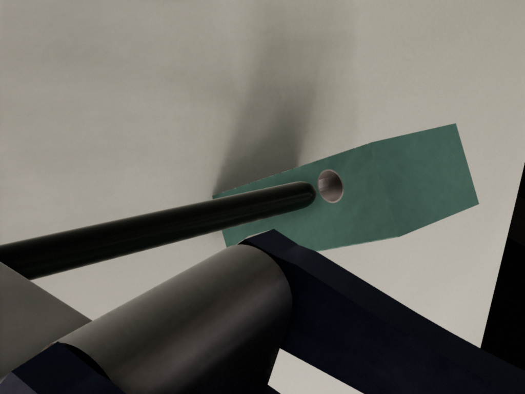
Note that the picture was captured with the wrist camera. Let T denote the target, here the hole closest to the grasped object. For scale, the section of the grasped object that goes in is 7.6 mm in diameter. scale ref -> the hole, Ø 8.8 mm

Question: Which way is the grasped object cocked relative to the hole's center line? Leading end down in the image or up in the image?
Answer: down
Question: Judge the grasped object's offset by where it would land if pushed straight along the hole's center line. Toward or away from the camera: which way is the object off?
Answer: Away from the camera
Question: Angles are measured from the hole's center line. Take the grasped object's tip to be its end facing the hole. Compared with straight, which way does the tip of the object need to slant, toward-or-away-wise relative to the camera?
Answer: Toward the camera
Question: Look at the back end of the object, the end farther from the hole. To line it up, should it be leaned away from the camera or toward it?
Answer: Away
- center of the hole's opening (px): [330, 186]
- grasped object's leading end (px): [312, 192]
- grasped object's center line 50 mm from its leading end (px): [177, 223]
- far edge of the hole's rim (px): [319, 189]
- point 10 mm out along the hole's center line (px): [306, 192]
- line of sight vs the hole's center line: 42°
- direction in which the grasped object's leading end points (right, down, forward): [0.65, -0.15, 0.74]
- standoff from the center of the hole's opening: 5.4 mm
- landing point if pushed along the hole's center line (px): [325, 188]
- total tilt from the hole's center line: 7°
